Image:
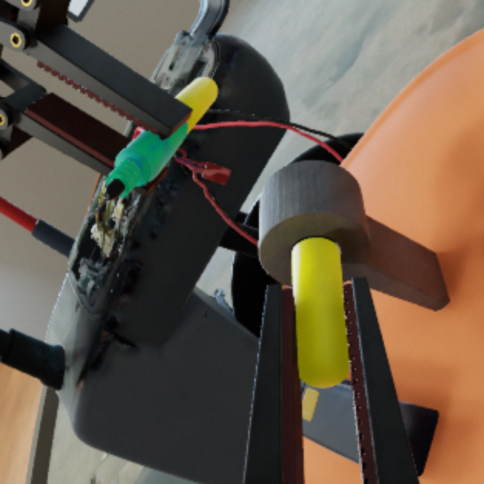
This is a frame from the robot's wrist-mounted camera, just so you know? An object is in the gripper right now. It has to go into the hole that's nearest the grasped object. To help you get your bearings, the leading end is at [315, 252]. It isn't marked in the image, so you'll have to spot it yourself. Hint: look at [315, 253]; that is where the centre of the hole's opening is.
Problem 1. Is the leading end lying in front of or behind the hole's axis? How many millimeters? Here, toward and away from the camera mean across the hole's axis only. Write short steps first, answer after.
Leading end at [315, 252], hole at [315, 253]
Gap along the axis ≈ 4.0 mm
Pushed straight in, it lands at [314, 244]
Its miss has a component of 9.7 px toward the viewer
Scale that way ≈ 1.98 px/mm
Offset = 9.7 / 1.98 = 4.9 mm
Answer: 4.9 mm in front

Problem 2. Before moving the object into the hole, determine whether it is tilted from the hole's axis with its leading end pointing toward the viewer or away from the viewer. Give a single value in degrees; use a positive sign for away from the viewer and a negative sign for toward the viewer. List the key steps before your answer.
Leading end at [315, 252]
30 mm back along its center line: [320, 326]
If it were straight, that would be at [320, 321]
The difference has a component of 5.1 px away from the viewer
At about 1.92 px/mm, that's 5.1 / 1.92 = 2.7 mm
Its back end leans asin(2.7 / 30) = 5° that way, so its leading end points toward the viewer
Answer: -5

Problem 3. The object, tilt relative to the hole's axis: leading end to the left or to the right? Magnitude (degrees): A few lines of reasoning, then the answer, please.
Leading end at [315, 252]
30 mm back along its center line: [320, 326]
If it were straight, that would be at [320, 321]
The difference has a component of 0.9 px to the left
At about 3.24 px/mm, that's 0.9 / 3.24 = 0.3 mm
Its back end leans asin(0.3 / 30) = 1° that way, so its leading end points to the right
Answer: 1° right
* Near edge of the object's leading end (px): [314, 236]
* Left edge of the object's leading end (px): [291, 253]
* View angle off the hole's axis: 46°
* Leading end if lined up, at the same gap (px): [315, 262]
